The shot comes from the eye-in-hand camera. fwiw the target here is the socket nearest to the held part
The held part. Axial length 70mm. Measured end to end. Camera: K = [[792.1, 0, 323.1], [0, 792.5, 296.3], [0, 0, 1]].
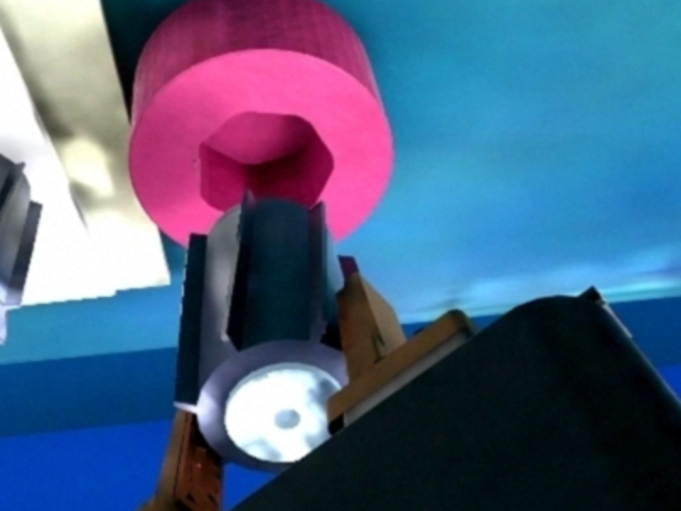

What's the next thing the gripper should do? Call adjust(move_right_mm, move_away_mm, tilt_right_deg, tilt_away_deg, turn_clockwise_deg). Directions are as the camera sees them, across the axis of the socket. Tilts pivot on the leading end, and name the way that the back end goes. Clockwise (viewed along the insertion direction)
adjust(1.3, 13.3, 0, 13, 0)
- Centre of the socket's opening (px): (263, 170)
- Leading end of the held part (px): (269, 257)
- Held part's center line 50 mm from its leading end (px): (280, 363)
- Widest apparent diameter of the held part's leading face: 135 px
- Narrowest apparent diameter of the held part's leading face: 115 px
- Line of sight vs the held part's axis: 31°
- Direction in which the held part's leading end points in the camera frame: [-0.11, -0.55, 0.83]
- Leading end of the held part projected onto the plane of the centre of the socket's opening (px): (256, 139)
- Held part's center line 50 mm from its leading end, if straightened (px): (283, 394)
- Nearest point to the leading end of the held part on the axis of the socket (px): (276, 288)
